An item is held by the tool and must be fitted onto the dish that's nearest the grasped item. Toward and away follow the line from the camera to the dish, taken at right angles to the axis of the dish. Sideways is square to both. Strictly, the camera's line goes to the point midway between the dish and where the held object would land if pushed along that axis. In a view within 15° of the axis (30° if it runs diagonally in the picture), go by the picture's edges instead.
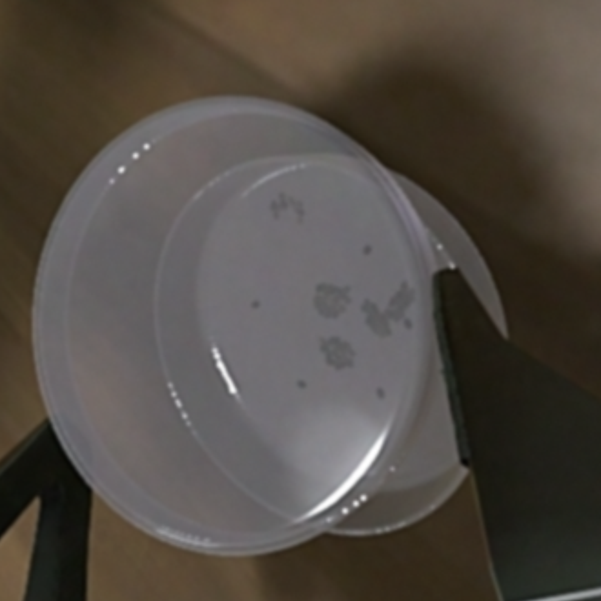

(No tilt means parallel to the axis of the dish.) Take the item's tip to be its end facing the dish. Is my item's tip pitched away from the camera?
Yes.

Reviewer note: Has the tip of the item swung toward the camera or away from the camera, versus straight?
The tip has swung 16° away from the camera.

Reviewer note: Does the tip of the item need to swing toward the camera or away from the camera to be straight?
The tip needs to swing 16° toward the camera.

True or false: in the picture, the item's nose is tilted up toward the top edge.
False

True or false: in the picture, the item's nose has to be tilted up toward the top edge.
True

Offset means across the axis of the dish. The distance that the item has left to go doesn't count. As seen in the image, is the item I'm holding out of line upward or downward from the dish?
upward

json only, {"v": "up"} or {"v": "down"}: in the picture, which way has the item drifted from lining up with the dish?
{"v": "up"}

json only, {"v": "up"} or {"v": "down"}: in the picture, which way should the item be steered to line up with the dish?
{"v": "down"}
